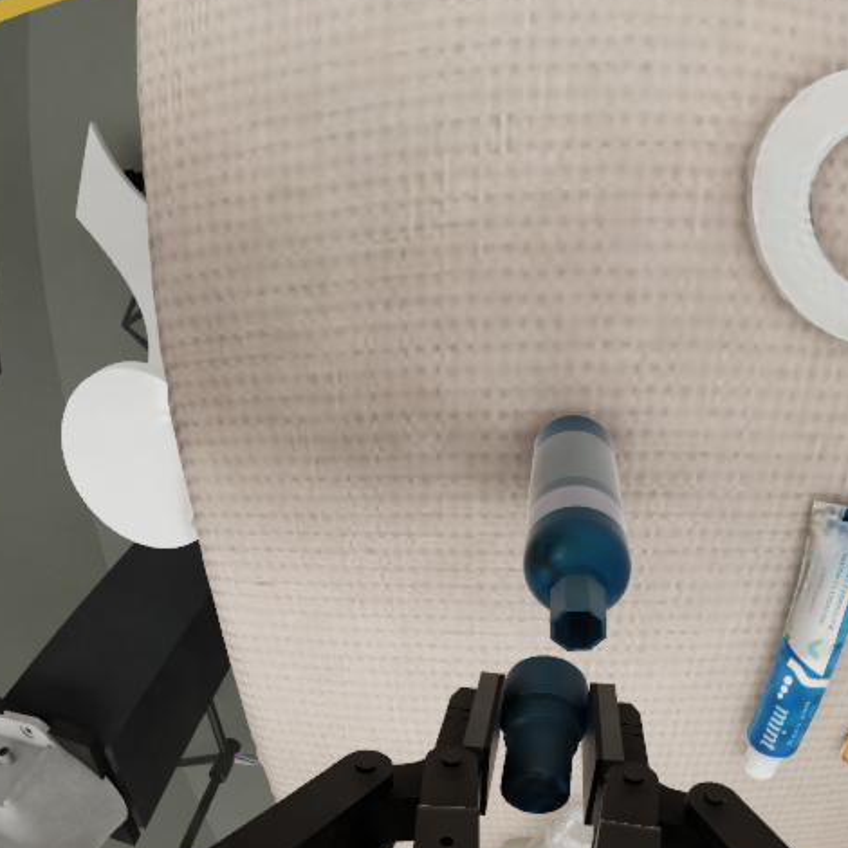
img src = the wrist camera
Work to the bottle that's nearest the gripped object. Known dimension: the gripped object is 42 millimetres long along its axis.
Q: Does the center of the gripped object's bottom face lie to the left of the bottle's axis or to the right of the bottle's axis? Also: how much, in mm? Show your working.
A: Leading end at (546, 685), bottle at (578, 629)
Gap along the axis ≈ 20.2 mm
Pushed straight on, it lands at (548, 641)
Its miss has a component of 29.7 px to the left
Scale that way ≈ 3.18 px/mm
Offset = 29.7 / 3.18 = 9.3 mm
Answer: 9.3 mm left
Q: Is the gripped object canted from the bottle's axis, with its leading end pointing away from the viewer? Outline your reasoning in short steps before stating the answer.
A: If it were straight, the gripped object would be seen about 45° from end-on
It's seen about 42° from end-on
Its back end leans 45 - 42 = 3° toward the viewer, so its leading end points away from the viewer
Answer: yes
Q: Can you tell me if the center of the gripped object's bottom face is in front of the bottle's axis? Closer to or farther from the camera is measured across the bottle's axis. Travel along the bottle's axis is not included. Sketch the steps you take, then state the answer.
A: Leading end at (546, 685), bottle at (578, 629)
Gap along the axis ≈ 20.2 mm
Pushed straight on, it lands at (548, 641)
Its miss has a component of 11.3 px away from the viewer
Scale that way ≈ 2.41 px/mm
Offset = 11.3 / 2.41 = 4.7 mm
Answer: no
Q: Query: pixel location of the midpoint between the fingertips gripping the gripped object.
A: (543, 718)
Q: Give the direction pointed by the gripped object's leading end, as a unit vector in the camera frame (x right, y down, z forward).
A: [0.11, -0.46, 0.88]
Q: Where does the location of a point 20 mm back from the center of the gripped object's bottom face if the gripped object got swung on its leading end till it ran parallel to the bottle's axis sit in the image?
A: (544, 737)
